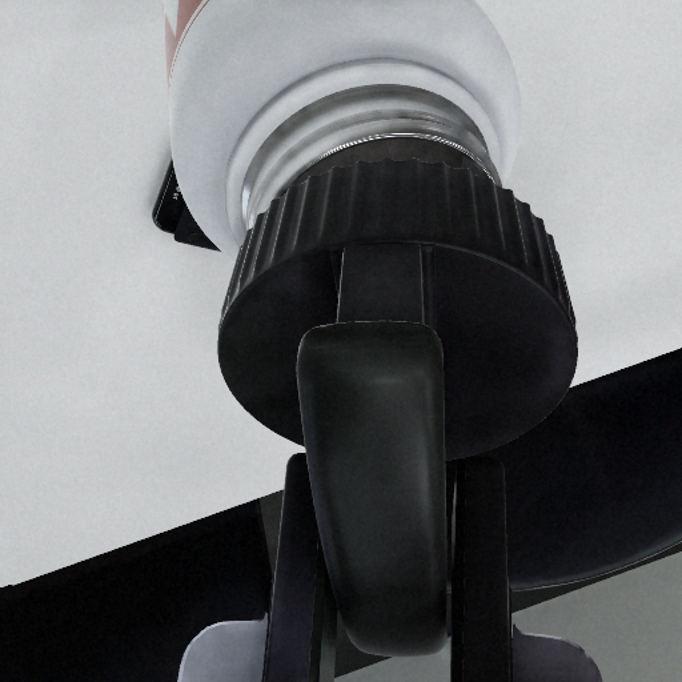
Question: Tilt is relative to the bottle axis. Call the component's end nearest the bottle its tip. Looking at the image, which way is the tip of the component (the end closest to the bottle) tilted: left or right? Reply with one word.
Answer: right
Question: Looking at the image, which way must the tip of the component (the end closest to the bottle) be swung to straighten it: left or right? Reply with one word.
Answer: left
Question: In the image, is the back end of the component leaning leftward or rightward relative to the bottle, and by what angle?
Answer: Leftward, 14°
